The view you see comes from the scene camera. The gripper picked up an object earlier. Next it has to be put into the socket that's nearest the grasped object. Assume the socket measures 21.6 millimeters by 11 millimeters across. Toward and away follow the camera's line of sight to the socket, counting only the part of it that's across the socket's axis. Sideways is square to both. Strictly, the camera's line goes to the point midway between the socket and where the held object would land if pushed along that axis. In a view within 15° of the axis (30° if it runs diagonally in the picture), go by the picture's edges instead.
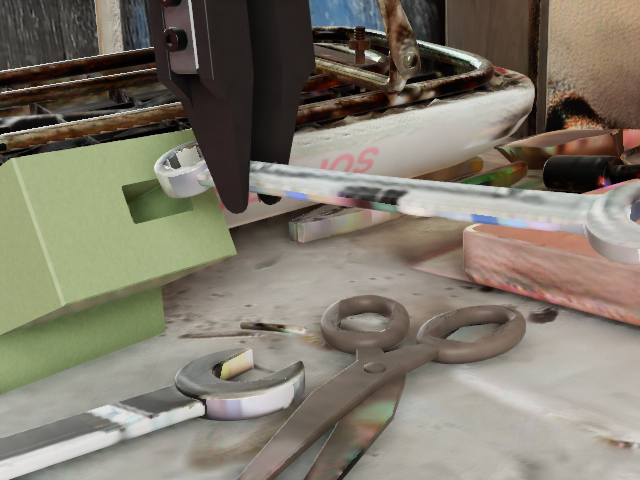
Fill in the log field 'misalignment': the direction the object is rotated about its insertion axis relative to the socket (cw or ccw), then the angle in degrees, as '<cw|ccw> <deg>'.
ccw 23

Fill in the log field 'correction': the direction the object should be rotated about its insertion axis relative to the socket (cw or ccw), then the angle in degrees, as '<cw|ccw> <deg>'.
cw 23

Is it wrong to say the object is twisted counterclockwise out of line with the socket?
No

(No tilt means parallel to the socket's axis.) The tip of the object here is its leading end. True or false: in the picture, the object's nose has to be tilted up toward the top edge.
False

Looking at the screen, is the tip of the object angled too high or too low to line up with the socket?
Too high

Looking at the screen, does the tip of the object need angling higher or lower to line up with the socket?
Lower

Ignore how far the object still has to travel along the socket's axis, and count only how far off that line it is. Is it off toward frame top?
Yes

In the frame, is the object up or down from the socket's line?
It's up from the line in the frame.

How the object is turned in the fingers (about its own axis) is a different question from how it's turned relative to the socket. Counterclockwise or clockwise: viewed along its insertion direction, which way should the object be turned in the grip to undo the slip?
It should be turned clockwise in the grip.

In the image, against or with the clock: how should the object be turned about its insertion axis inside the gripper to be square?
with the clock

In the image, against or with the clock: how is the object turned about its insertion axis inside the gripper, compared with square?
against the clock
